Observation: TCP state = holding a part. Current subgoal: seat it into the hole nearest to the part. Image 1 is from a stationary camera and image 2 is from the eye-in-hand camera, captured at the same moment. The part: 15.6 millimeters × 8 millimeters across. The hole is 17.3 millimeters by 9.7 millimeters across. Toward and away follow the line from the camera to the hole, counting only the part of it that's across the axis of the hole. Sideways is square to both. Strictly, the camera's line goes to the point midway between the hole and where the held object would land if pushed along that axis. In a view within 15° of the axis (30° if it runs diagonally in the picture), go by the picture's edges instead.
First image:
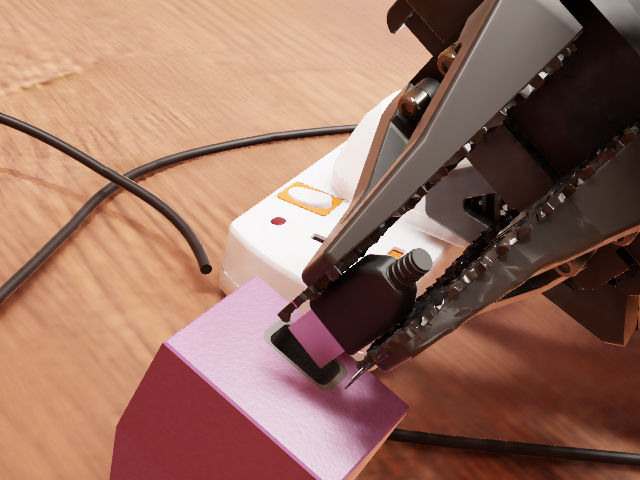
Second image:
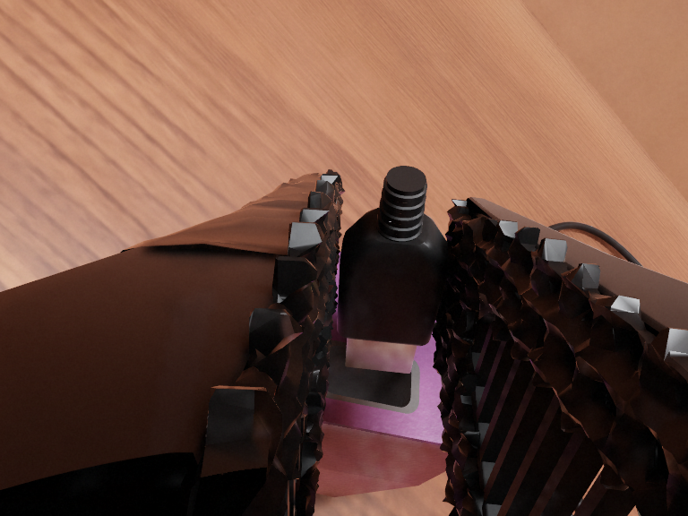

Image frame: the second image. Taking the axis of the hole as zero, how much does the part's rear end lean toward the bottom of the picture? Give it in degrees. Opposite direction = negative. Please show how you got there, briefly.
Leading end at (378, 359)
30 mm back along its center line: (395, 249)
If it were straight, that would be at (446, 278)
The difference has a component of 25.4 px toward the top of the picture
At about 5.92 px/mm, that's 25.4 / 5.92 = 4.3 mm
Its rear end leans asin(4.3 / 30) = 8° that way, so its leading end points toward the bottom of the picture
So: -8

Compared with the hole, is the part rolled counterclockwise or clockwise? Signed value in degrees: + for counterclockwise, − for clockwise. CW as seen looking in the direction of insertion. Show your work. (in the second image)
Across its leading end, its midline runs from (346, 356) to (410, 363)
Matched to the hole, that would run from (346, 356) to (410, 362)
So it's rolled about 1° clockwise
So: -1

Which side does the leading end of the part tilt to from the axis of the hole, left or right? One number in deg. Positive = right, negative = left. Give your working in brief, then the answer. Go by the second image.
Leading end at (378, 359)
30 mm back along its center line: (395, 249)
If it were straight, that would be at (446, 278)
The difference has a component of 46.1 px left
At about 6.63 px/mm, that's 46.1 / 6.63 = 7.0 mm
Its rear end leans asin(7.0 / 30) = 13° that way, so its leading end points right
So: 13

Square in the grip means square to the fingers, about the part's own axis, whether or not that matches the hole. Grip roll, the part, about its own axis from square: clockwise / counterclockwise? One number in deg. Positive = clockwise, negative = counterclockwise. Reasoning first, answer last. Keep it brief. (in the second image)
Across its leading end, its midline runs from (346, 356) to (410, 363)
Square in the fingers, that would run from (346, 357) to (410, 361)
So it's rolled about 2° clockwise
So: 2

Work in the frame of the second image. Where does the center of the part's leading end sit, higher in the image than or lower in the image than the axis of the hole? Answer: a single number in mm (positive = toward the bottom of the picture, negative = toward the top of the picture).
-1.5

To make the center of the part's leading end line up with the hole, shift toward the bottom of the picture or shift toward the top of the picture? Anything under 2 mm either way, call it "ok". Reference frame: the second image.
ok
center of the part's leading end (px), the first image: (309, 343)
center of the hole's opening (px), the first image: (305, 354)
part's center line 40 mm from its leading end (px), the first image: (413, 266)
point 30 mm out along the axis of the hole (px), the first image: (363, 267)
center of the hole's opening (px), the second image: (368, 376)
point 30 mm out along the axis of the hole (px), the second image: (430, 302)
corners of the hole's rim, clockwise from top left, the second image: (327, 343), (411, 361), (410, 409), (321, 391)
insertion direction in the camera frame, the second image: [-0.27, 0.53, 0.80]
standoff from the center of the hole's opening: 4.7 mm
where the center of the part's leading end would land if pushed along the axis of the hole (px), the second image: (370, 368)
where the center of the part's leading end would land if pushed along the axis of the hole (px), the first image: (301, 356)

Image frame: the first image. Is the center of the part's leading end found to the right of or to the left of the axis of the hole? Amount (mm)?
left, 0.6 mm
